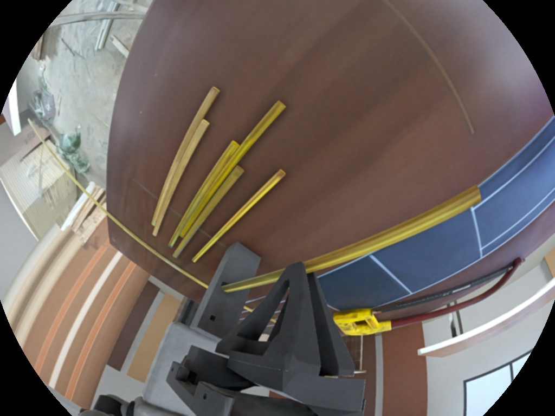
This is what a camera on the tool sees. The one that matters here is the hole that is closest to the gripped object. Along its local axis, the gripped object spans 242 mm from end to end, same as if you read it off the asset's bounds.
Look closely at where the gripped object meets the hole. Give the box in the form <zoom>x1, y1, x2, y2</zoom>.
<zoom>190, 240, 290, 340</zoom>
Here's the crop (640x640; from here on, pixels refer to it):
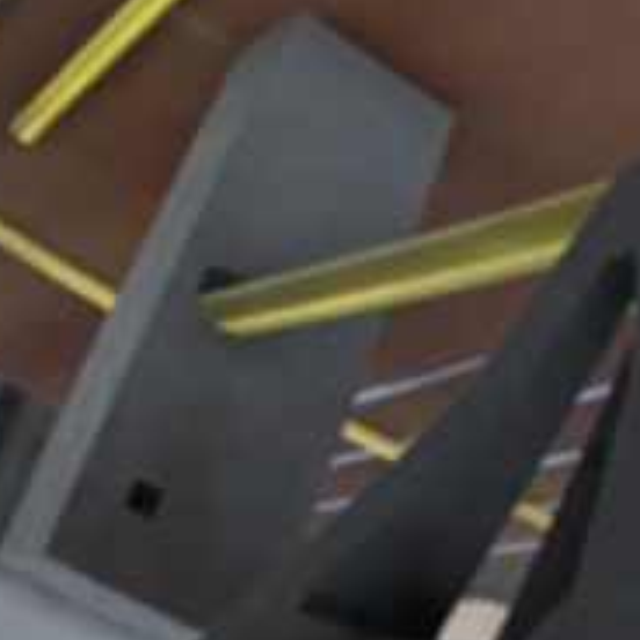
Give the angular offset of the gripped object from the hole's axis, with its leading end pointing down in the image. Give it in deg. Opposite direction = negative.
-6
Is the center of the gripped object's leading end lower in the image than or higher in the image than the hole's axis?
lower
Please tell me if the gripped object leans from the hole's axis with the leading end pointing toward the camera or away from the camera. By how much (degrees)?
away, 2 deg
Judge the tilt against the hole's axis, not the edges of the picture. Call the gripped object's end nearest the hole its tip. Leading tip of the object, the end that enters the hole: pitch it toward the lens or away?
Toward the lens
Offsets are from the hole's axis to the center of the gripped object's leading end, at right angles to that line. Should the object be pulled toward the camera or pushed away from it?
pushed
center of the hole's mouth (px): (232, 293)
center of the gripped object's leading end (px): (222, 315)
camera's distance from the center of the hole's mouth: 24.6 cm
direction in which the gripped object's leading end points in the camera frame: [-0.65, 0.42, 0.63]
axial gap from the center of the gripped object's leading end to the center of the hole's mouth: 1.6 mm
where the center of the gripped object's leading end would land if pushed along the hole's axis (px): (219, 316)
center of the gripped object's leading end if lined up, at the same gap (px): (236, 292)
